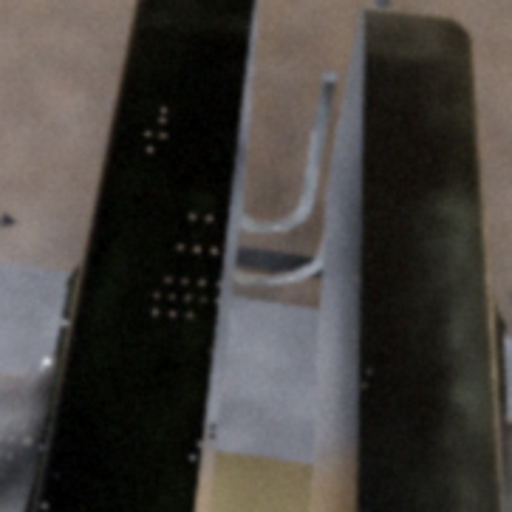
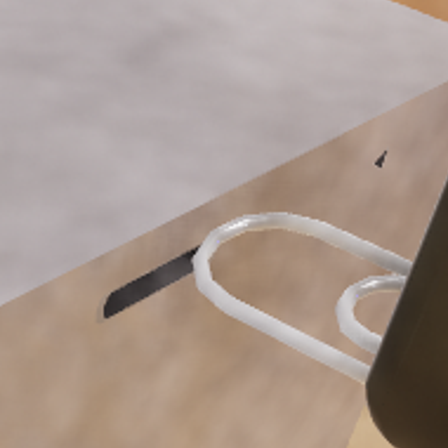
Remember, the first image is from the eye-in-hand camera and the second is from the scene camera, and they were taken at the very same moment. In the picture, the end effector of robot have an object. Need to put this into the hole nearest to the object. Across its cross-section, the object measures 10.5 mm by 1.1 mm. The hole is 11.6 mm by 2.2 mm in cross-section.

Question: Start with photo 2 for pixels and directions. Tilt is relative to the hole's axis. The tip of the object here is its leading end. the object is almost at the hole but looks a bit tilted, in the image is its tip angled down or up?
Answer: its tip is angled down.
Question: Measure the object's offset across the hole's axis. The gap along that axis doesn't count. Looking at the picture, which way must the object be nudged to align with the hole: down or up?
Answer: Down
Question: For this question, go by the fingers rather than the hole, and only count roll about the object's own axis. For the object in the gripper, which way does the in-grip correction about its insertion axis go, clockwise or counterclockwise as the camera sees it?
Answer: clockwise
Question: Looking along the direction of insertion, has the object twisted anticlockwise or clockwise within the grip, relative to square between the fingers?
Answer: anticlockwise
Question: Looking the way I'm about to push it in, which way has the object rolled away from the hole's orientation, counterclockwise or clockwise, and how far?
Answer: Counterclockwise, 12°.
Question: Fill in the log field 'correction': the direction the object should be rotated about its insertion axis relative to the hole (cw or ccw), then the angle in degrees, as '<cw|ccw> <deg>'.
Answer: cw 12
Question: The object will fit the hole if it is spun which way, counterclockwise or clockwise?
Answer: clockwise
